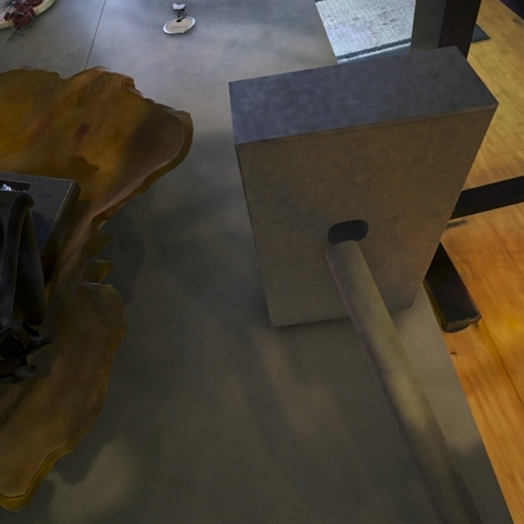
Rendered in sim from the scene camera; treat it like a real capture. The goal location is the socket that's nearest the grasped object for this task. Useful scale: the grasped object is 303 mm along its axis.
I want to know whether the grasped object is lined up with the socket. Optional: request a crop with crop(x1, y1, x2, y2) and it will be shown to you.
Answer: crop(240, 160, 420, 340)
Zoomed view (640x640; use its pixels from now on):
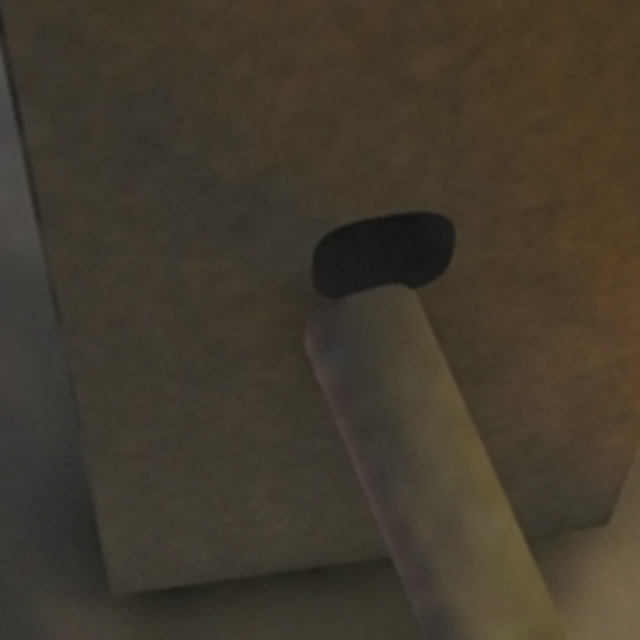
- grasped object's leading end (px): (354, 309)
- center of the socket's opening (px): (382, 257)
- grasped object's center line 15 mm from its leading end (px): (416, 454)
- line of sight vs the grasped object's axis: 67.8°
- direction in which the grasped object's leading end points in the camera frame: [-0.29, -0.87, 0.41]
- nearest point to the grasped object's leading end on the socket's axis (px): (395, 302)
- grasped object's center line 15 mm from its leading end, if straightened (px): (391, 446)
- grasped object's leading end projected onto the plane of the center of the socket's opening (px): (342, 264)

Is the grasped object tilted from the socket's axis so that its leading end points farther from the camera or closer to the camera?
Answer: closer

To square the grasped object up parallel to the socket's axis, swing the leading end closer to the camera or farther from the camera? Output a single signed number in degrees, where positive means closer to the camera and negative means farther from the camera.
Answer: -12.6

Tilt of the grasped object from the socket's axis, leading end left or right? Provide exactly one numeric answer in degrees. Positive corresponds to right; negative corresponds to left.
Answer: -7.2

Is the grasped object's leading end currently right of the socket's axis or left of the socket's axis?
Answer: left

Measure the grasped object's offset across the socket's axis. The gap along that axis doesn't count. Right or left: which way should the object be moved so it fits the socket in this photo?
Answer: right
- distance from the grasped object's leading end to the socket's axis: 3.8 mm
